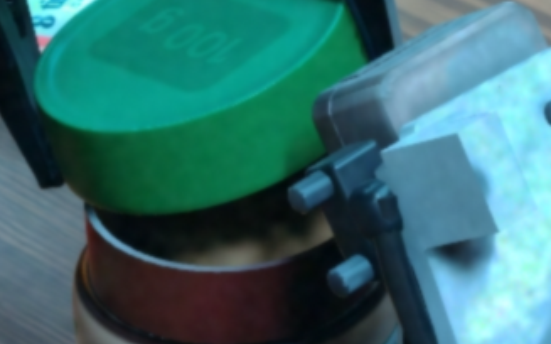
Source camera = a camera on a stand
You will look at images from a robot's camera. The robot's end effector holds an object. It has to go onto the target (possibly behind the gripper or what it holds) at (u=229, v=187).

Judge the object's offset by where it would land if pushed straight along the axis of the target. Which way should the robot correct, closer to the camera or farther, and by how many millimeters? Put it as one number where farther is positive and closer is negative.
-11.5 mm
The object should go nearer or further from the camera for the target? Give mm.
Nearer, 11.5 mm.
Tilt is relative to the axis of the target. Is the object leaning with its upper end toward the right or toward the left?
Its upper end is leaning toward the left.
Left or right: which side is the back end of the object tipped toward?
Left
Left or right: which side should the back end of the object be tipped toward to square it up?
Right
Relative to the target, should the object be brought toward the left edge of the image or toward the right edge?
It should be brought toward the right edge.
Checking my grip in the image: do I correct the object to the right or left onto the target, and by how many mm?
Right, 1.4 mm
